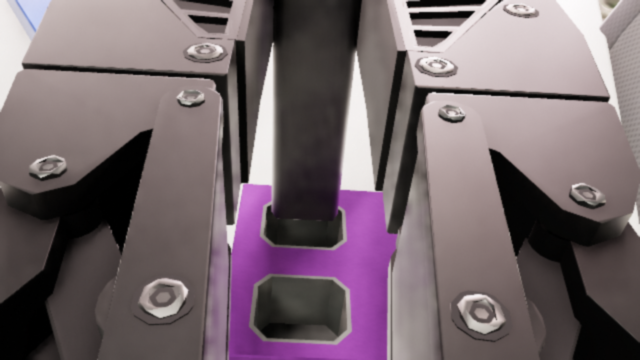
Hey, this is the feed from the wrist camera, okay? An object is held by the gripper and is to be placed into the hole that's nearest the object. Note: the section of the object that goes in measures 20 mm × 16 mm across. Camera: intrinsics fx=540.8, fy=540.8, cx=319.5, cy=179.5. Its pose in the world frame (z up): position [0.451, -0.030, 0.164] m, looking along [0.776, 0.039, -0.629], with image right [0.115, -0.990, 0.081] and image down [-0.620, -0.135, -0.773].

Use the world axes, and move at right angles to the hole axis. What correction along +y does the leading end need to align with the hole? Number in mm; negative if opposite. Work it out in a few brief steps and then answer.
Move right ≈ 0.2 mm, along [0.08, -1.00, 0.00]
Move farther from the camera ≈ -4.7 mm, along [1.00, 0.08, 0.00]
y: 0.2 × -1.0 + -4.7 × 0.08 = -0.6 mm
Answer: -0.6

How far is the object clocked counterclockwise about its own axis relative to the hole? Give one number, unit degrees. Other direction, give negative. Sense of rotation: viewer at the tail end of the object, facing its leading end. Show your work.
Across its leading end, its midline runs from (277, 207) to (331, 210)
Matched to the hole, that would run from (277, 207) to (331, 210)
So it's rolled about 0°
Answer: 0

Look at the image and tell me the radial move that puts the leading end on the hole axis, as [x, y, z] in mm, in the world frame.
[-4.7, -0.6, 0.0]

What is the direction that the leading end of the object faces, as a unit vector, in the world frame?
[0.00, -0.02, -1.00]

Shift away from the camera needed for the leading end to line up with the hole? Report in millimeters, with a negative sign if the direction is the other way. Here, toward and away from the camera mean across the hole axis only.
-4.7

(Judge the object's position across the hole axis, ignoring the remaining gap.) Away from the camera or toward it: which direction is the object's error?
Away from the camera.

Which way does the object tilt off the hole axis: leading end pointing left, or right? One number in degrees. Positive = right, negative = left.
1

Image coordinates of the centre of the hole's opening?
(304, 222)

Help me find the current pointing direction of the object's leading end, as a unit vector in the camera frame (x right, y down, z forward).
[-0.06, 0.78, 0.63]

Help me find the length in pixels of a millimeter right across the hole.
3.2

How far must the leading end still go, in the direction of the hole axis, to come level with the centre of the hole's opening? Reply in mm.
1.5 mm
